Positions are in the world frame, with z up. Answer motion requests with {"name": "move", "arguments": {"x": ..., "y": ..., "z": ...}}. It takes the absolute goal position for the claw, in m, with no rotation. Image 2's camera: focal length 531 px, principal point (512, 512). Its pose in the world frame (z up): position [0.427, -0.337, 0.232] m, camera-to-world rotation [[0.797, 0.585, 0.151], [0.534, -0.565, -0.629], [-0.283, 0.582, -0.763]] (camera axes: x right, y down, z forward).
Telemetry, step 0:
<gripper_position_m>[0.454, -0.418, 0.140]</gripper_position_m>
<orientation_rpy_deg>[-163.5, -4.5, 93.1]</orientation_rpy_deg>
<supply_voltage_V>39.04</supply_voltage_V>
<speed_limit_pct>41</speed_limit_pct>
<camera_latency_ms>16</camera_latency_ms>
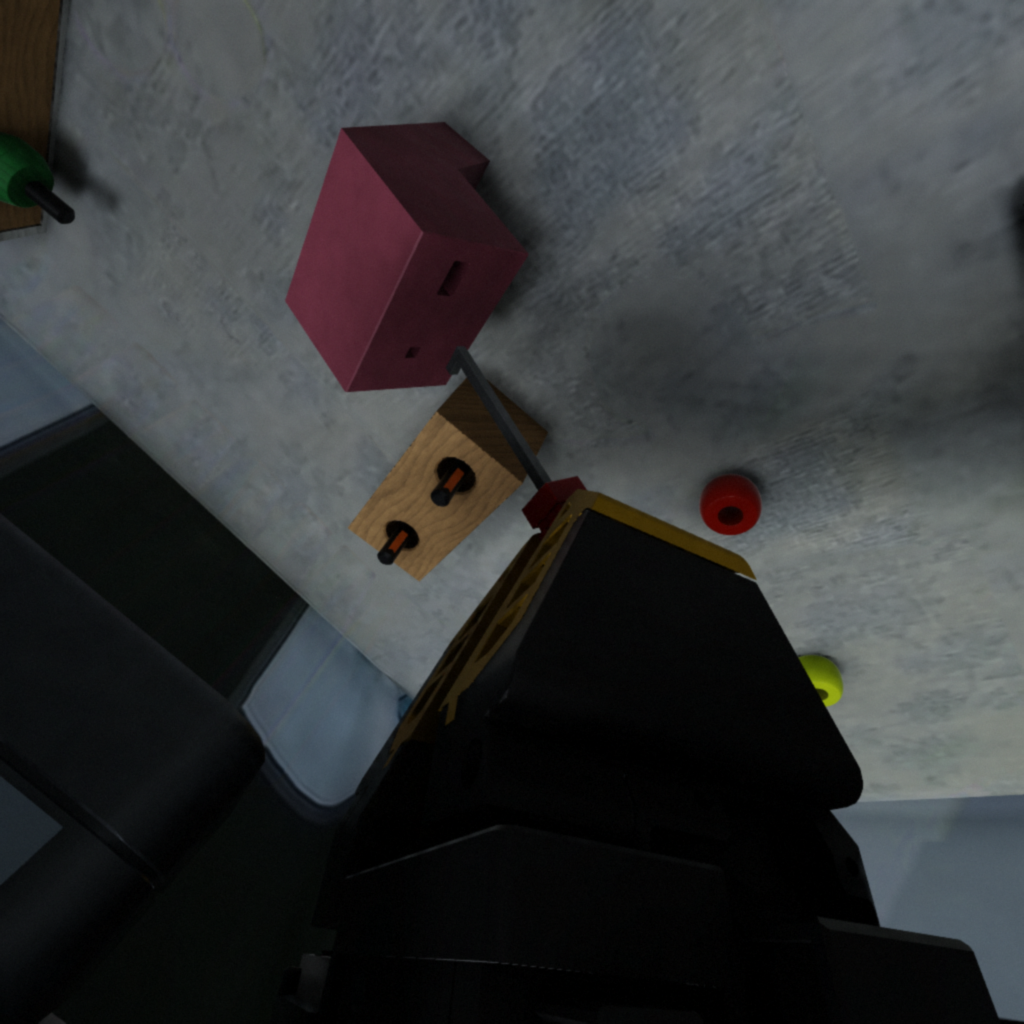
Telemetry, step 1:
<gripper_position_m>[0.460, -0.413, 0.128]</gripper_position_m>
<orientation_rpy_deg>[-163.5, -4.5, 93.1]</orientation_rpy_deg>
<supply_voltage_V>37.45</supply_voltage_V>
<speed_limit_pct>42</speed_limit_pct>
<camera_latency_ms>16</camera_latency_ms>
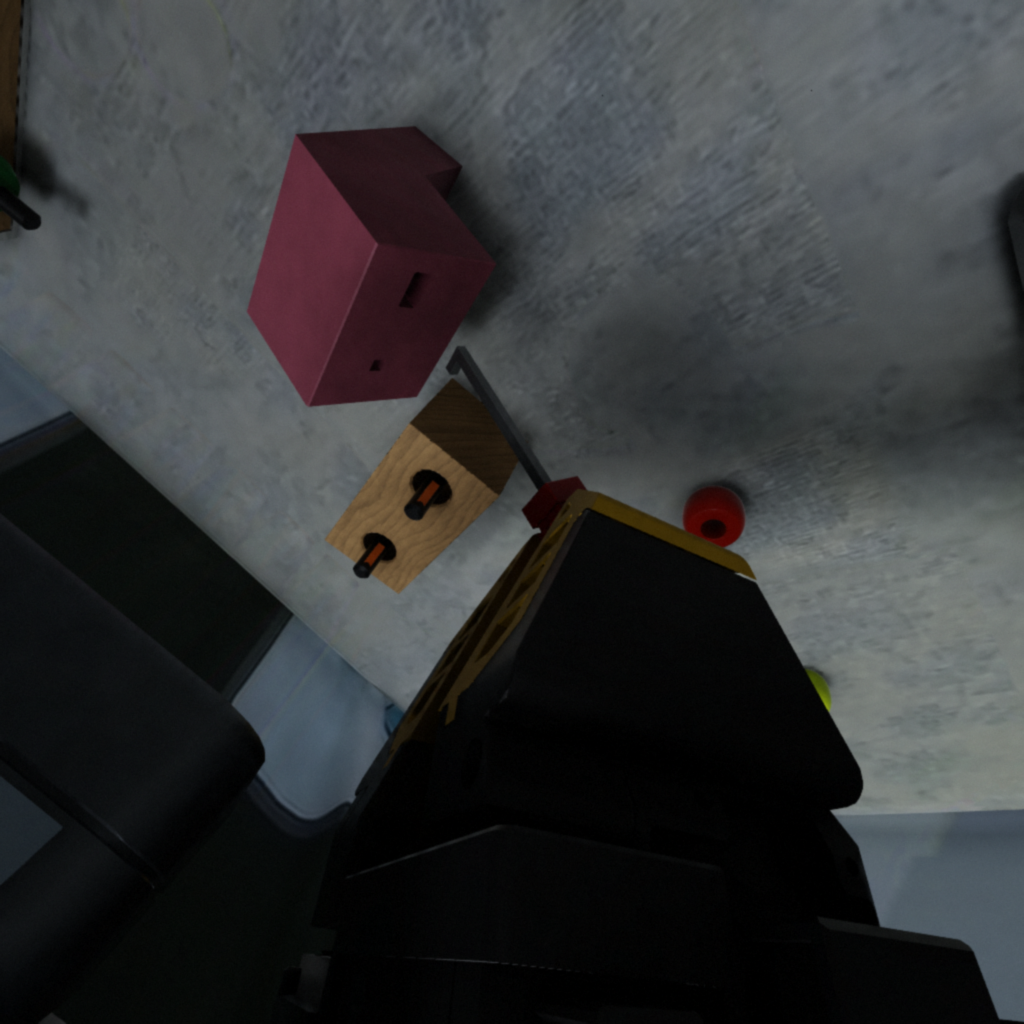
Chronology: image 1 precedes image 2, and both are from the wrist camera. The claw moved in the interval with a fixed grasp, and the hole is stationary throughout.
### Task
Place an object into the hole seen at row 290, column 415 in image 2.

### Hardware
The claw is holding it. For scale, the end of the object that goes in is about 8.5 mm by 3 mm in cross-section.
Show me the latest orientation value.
[-163.5, -4.5, 93.1]
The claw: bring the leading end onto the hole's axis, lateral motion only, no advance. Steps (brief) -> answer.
Now at [0.460, -0.413, 0.128]
Move by [0.001, 0.002, -0.002]
x: 0.460 + 0.001 = 0.461
y: -0.413 + 0.002 = -0.411
z: 0.128 - 0.002 = 0.126
Answer: {"name": "move", "arguments": {"x": 0.461, "y": -0.411, "z": 0.126}}
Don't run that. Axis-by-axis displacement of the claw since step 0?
[0.006, 0.005, -0.012]
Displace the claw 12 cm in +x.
{"name": "move", "arguments": {"x": 0.580, "y": -0.413, "z": 0.128}}
